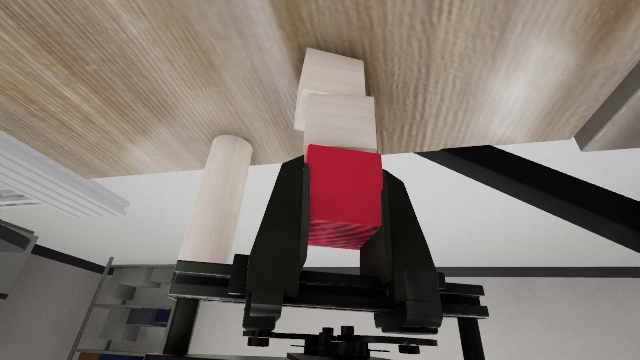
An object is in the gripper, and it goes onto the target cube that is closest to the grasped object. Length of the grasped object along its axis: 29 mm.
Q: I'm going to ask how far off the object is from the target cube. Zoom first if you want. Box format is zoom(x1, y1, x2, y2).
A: zoom(270, 80, 450, 260)
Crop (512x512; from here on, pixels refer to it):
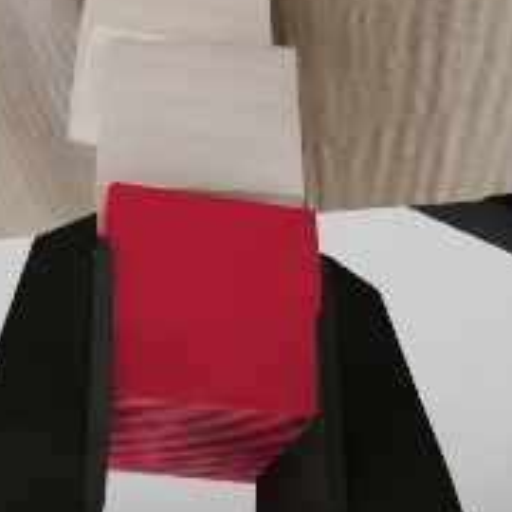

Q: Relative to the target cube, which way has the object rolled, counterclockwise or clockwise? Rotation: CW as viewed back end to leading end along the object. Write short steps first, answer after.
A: Across its leading end, its midline runs from (94, 238) to (284, 263)
Matched to the target cube, that would run from (94, 247) to (288, 255)
So it's rolled about 10° clockwise
Final answer: clockwise

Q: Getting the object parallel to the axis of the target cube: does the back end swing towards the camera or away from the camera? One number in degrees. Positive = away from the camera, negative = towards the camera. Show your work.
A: If it were straight, the object would be seen about 57° from end-on
It's seen about 58° from end-on
Its back end leans 58 - 57 = 1° away from the camera, so its leading end points towards the camera
Final answer: -1

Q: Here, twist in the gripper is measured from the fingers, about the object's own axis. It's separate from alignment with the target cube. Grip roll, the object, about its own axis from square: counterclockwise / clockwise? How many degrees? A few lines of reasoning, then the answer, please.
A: Across its leading end, its midline runs from (94, 238) to (284, 263)
Square in the fingers, that would run from (94, 238) to (284, 263)
So it's rolled about 0°
Final answer: 0°

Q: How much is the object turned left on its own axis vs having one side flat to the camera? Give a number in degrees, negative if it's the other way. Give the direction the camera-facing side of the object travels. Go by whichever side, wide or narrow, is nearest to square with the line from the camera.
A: -13

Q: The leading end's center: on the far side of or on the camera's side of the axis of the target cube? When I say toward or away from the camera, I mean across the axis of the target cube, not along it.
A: camera's side

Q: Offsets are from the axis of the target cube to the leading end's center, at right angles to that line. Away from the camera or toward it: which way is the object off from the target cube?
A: toward
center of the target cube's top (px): (192, 248)
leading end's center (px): (191, 251)
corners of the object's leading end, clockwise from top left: (109, 180), (319, 209), (255, 307), (82, 286)
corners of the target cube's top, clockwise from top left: (92, 185), (306, 195), (274, 300), (99, 291)
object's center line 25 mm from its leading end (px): (189, 412)
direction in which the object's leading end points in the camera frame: [0.04, -0.87, 0.49]
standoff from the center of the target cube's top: 4.5 mm
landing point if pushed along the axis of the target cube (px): (191, 226)
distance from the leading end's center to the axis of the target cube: 5.9 mm
